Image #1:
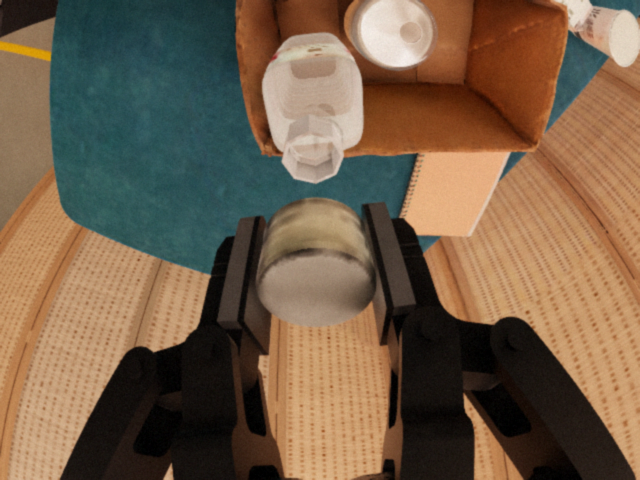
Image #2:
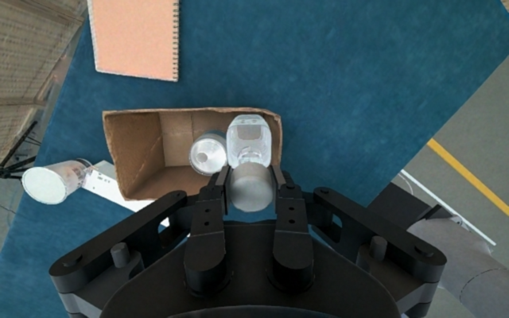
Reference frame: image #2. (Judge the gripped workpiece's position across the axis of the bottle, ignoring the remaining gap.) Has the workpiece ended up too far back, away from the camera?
No

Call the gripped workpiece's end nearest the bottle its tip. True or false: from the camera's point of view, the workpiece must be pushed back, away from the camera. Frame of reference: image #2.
True

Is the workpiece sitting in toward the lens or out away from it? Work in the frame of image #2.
in

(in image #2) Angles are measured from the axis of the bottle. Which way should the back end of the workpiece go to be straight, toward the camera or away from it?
Toward the camera, by 9.5°.
